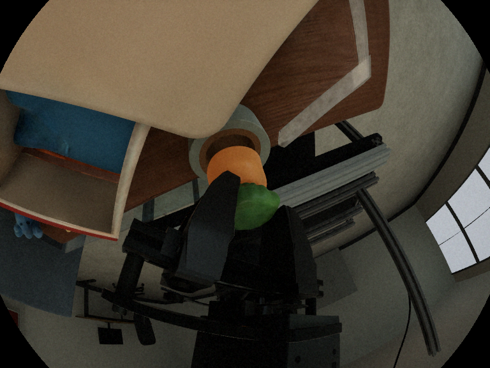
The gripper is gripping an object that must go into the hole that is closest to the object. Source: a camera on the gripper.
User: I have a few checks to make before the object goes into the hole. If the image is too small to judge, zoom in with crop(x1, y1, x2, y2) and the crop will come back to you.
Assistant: crop(120, 70, 330, 280)
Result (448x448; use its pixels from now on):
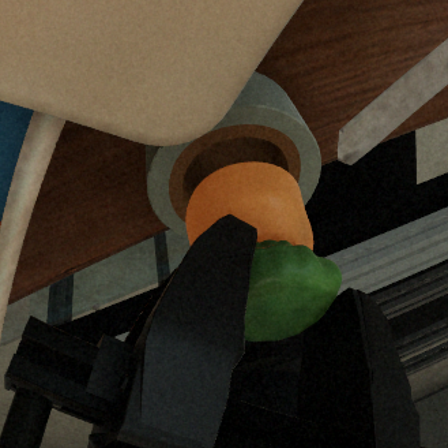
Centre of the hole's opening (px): [237, 184]
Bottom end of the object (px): [245, 214]
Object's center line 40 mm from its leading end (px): [277, 308]
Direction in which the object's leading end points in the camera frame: [-0.23, -0.62, 0.75]
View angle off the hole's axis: 41°
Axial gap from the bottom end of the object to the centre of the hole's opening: 23.9 mm
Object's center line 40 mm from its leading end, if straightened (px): [279, 322]
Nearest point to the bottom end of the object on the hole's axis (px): [251, 229]
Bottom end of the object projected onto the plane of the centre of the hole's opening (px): [231, 169]
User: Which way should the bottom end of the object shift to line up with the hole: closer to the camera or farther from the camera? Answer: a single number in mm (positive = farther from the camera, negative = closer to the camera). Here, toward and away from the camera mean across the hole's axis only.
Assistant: 7.9
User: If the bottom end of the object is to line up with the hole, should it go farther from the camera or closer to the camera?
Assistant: Farther
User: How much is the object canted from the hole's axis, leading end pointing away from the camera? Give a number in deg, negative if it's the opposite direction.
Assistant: 9
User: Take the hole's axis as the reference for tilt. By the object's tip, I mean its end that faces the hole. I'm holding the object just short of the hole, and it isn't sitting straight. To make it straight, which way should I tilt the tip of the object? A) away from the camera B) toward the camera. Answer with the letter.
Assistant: B
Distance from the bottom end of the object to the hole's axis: 7.9 mm
